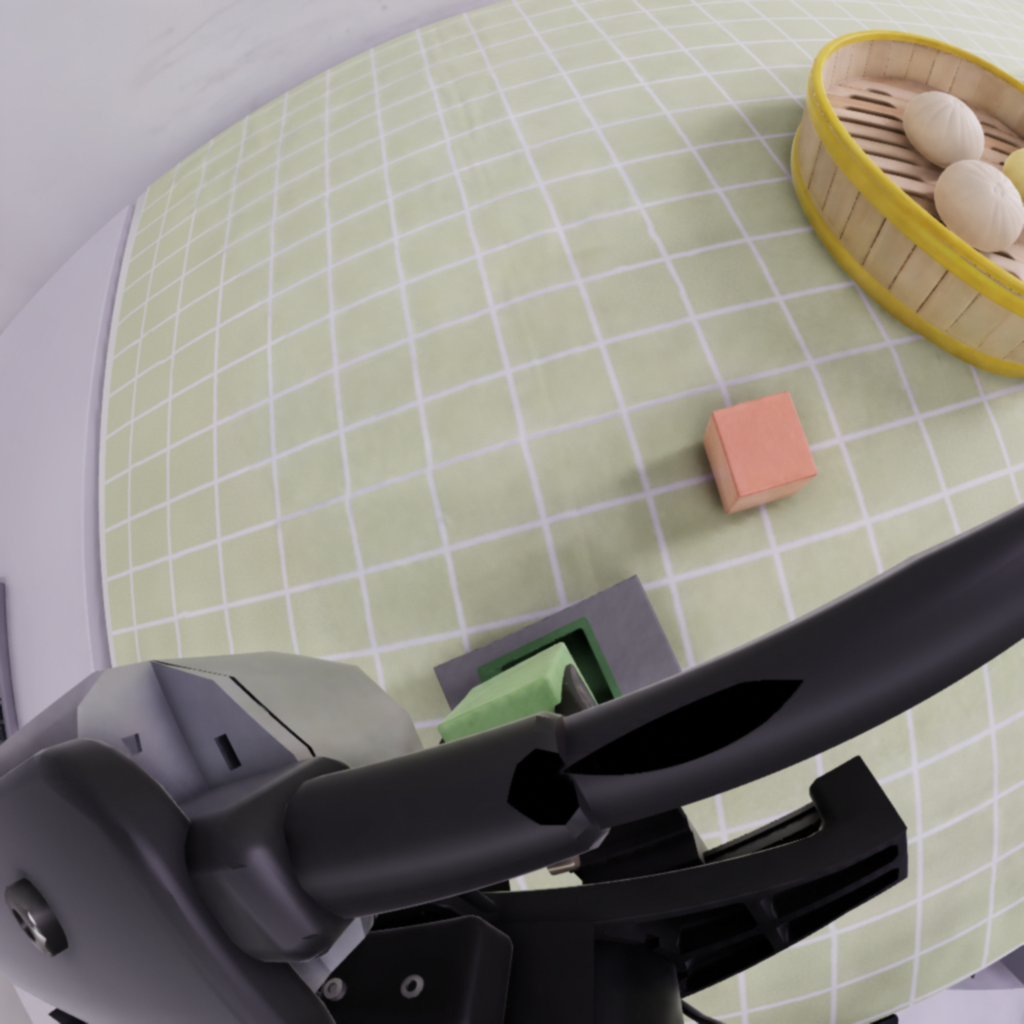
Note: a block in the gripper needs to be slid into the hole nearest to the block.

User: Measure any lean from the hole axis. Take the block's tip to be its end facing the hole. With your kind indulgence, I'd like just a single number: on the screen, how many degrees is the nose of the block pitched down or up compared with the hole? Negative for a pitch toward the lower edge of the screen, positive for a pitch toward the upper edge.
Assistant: +9.4°
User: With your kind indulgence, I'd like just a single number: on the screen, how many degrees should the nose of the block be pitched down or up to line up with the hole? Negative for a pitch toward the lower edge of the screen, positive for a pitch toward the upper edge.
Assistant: -9.4°
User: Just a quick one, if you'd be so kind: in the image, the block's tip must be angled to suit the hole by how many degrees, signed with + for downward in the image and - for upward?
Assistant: +9.4°
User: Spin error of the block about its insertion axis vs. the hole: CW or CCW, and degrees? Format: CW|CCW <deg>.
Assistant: CCW 2.8
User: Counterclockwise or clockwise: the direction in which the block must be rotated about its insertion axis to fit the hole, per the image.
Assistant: clockwise
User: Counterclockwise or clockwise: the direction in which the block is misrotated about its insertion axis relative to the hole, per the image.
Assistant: counterclockwise
